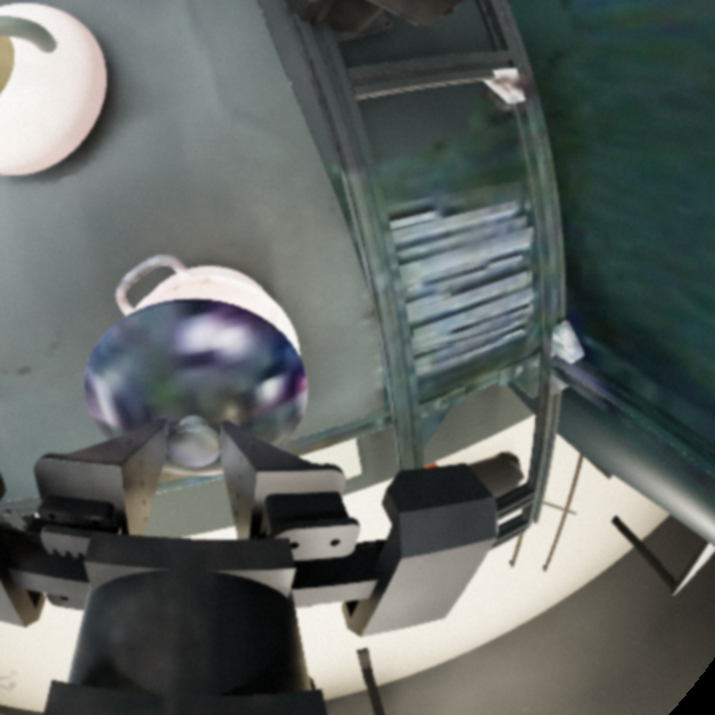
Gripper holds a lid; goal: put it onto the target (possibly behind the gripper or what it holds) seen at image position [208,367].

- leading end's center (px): [195, 400]
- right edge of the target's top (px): [299, 372]
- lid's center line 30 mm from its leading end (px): [193, 442]
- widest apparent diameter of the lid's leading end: 222 px
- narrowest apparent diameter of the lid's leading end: 174 px
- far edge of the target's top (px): [203, 443]
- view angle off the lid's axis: 40°
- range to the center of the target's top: 24.3 cm
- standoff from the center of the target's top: 39.6 mm
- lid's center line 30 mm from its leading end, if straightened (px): [192, 433]
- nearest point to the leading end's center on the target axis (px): [207, 399]
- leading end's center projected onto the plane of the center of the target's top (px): [198, 367]
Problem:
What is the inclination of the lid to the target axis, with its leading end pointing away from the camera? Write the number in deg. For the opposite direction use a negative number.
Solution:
-10
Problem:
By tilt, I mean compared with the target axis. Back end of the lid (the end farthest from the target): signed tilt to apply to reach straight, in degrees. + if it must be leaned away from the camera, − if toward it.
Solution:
-10°
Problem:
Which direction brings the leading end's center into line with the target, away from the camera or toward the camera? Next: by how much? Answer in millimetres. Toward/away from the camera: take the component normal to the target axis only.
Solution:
toward, 0.5 mm
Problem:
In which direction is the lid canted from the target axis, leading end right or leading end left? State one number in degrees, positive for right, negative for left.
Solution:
-1
